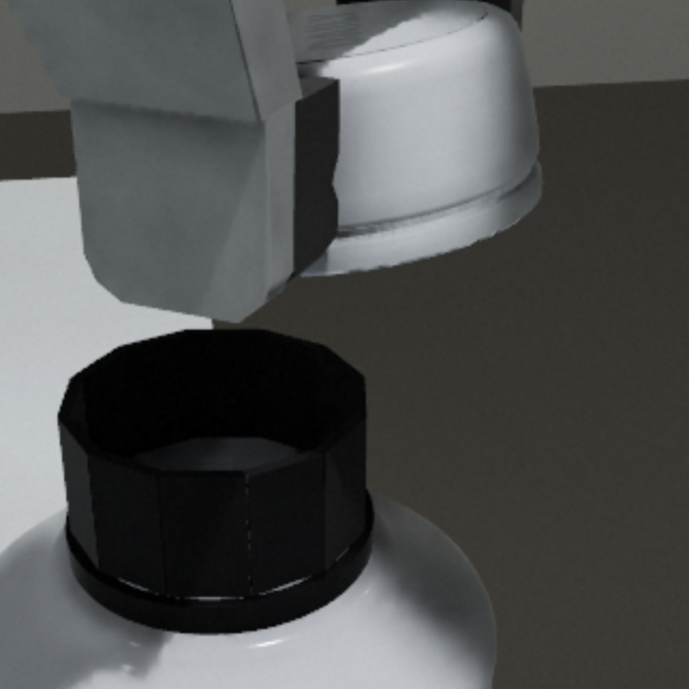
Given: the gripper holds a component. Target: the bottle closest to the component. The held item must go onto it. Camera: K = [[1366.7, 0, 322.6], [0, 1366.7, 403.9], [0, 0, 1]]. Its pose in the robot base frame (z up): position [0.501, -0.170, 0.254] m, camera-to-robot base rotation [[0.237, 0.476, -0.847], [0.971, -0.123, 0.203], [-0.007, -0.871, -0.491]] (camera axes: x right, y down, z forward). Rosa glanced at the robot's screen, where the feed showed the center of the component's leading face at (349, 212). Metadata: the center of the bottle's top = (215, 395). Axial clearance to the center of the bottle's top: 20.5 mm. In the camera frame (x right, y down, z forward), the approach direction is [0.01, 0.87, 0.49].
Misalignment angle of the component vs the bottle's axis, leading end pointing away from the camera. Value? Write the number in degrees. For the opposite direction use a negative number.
-5.6
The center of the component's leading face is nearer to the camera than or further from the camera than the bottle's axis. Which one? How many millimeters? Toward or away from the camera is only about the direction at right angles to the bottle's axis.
1.8 mm further
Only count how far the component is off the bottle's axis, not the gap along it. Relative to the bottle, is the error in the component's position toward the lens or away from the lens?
Away from the lens
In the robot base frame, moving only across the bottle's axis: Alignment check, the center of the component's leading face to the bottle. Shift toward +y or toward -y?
-y
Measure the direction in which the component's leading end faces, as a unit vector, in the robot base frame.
[0.12, 0.10, -0.99]
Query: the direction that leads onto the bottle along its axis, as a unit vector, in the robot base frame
[0.00, 0.00, -1.00]
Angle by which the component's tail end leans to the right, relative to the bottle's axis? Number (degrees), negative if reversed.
-7.3
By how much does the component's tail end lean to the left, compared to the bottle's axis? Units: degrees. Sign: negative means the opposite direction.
+7.3
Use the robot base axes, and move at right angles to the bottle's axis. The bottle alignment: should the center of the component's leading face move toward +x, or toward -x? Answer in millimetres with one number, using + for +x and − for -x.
-1.2
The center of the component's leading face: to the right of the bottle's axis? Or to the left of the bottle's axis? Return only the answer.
right
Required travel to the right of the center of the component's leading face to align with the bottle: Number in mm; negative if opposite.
-15.0
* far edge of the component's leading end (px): (342, 166)
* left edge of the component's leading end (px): (160, 240)
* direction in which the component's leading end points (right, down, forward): [0.14, 0.90, 0.40]
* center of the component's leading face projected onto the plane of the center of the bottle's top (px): (349, 384)
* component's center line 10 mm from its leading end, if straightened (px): (349, 120)
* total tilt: 9.2°
